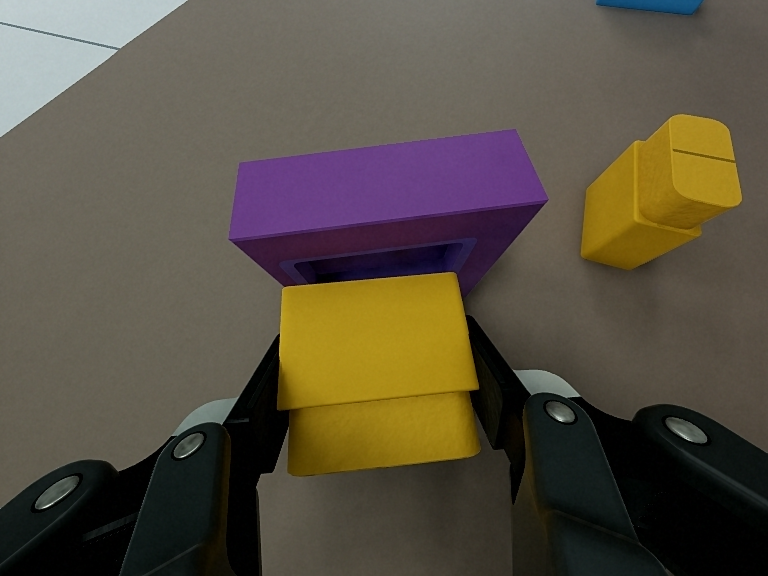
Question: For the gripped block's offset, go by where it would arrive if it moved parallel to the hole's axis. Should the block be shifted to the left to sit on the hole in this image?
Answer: No
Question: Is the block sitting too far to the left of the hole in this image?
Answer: Yes
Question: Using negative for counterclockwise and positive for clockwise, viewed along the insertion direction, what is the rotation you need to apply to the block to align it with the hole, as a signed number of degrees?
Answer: -2.3°
